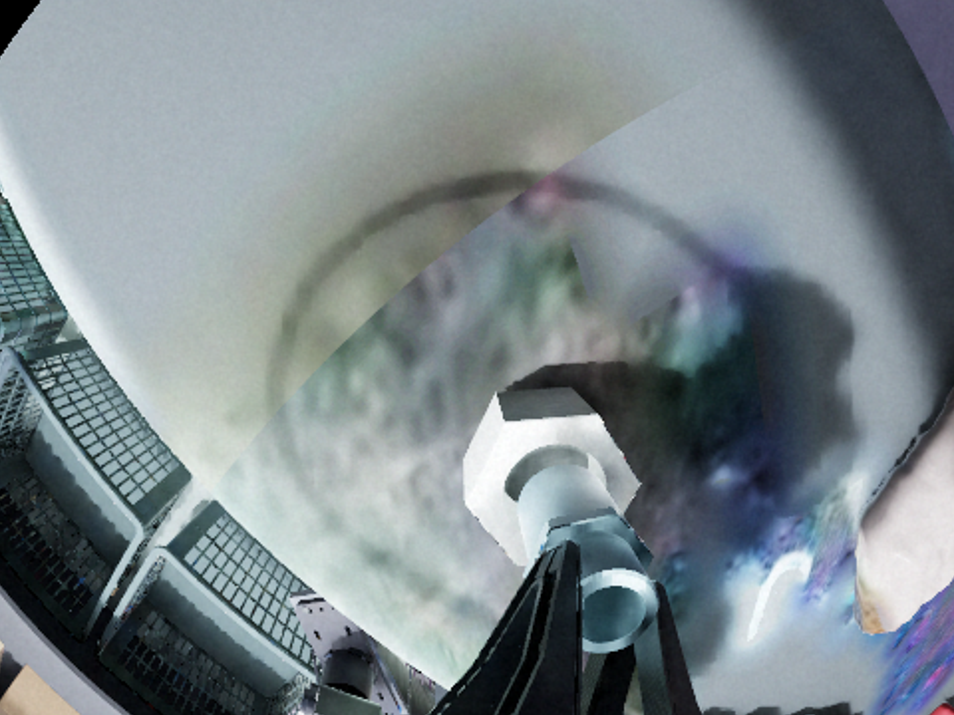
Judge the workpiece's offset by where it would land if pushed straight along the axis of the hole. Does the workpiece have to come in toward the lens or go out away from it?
in

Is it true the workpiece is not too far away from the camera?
No

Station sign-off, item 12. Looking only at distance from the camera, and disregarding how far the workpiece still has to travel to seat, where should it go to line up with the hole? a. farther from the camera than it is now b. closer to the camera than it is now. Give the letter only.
b
